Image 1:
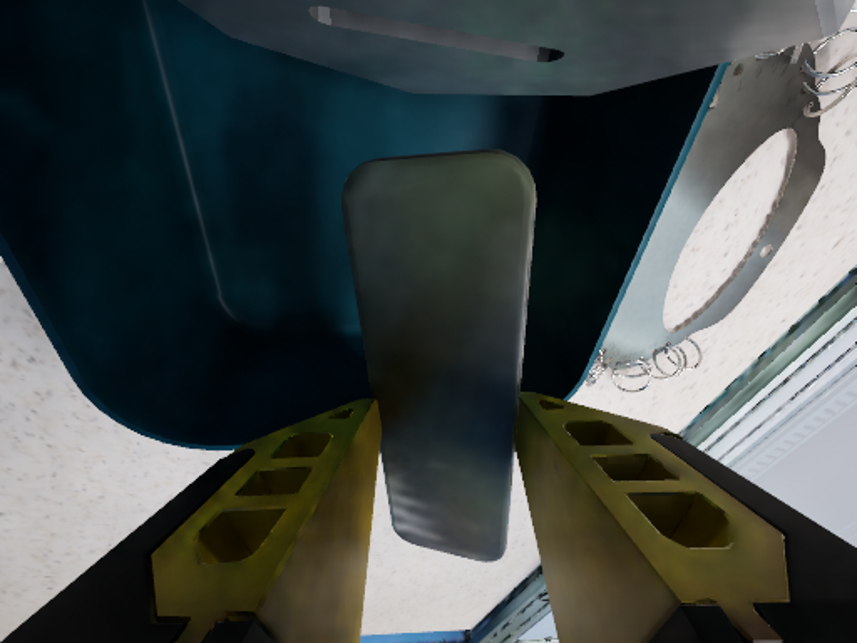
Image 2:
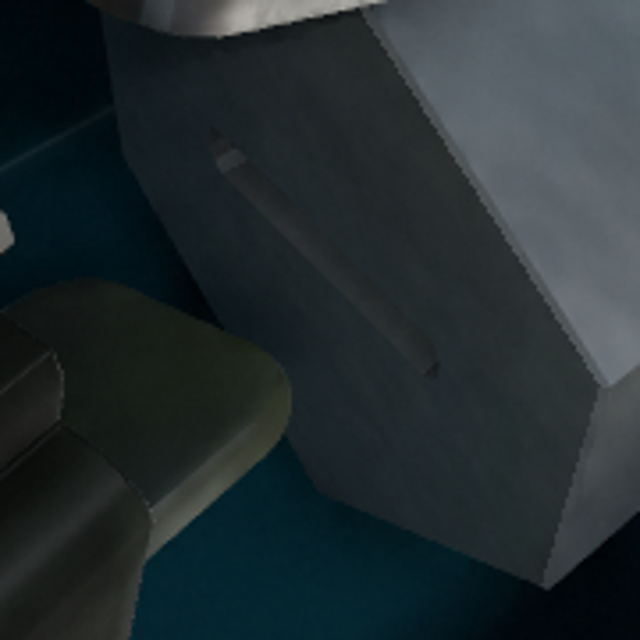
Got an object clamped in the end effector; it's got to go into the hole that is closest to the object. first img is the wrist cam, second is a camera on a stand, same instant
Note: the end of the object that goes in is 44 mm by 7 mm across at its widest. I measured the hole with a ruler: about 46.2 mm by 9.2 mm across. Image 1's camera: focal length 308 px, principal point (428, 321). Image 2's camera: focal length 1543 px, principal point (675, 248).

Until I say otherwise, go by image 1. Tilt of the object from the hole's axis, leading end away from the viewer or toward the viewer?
Away
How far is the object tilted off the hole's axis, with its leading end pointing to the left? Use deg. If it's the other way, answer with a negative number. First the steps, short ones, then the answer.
Leading end at (430, 153)
50 mm back along its center line: (439, 358)
If it were straight, that would be at (411, 350)
The difference has a component of 27.7 px to the right
At about 3.53 px/mm, that's 27.7 / 3.53 = 7.8 mm
Its rear end leans asin(7.8 / 50) = 9° that way, so its leading end points to the left
Answer: 9
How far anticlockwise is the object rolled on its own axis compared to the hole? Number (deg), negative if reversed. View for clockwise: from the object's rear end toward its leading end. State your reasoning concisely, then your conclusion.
Across its leading end, its midline runs from (357, 159) to (514, 147)
Matched to the hole, that would run from (348, 157) to (509, 149)
So it's rolled about 22° anticlockwise
Answer: 22
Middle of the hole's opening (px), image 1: (442, 37)
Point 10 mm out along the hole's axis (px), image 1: (436, 104)
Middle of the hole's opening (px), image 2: (319, 251)
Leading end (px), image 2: (196, 326)
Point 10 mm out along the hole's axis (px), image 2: (256, 291)
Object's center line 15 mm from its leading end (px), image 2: (100, 400)
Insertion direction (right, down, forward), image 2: [0.68, -0.51, 0.53]
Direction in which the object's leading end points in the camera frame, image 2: [0.55, -0.54, 0.64]
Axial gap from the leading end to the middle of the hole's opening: 18.7 mm
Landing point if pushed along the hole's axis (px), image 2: (318, 248)
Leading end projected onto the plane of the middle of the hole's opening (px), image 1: (441, 37)
